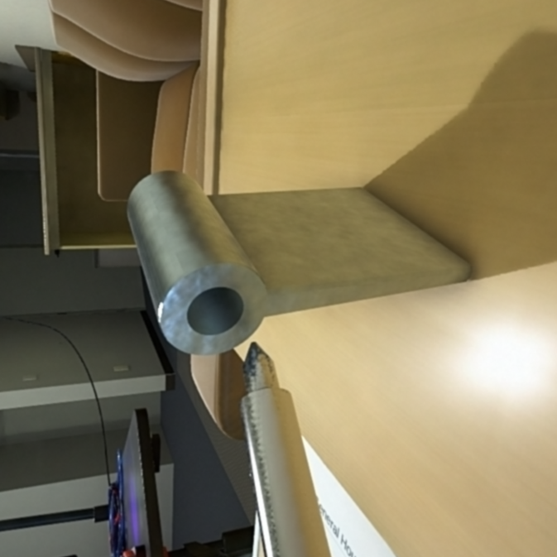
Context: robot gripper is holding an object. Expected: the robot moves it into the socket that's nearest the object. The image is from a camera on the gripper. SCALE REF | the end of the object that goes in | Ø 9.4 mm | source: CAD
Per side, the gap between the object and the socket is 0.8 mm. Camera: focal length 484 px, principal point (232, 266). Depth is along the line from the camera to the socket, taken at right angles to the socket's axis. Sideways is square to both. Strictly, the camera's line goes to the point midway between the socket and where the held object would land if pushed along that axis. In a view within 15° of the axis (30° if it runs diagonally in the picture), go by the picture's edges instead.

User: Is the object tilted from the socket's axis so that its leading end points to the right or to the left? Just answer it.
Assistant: Right
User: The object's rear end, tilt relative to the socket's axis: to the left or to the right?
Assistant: Left
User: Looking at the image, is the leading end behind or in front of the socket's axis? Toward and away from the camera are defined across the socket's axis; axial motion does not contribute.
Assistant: Behind
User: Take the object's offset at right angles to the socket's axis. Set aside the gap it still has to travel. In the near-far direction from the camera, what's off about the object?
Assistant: It's too far from the camera.
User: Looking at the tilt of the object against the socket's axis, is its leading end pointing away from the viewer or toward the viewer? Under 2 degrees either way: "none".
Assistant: Toward
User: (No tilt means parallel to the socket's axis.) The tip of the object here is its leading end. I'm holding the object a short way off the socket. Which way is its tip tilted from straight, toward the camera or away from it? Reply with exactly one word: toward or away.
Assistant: toward
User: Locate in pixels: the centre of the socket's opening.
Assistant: (215, 311)
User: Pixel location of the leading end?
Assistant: (253, 343)
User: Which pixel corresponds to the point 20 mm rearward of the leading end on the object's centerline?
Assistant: (274, 445)
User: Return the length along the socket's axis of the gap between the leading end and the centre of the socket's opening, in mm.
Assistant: 3
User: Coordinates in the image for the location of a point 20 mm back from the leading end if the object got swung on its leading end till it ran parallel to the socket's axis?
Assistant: (295, 422)
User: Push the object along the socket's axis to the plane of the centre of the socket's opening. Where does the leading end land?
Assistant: (248, 334)
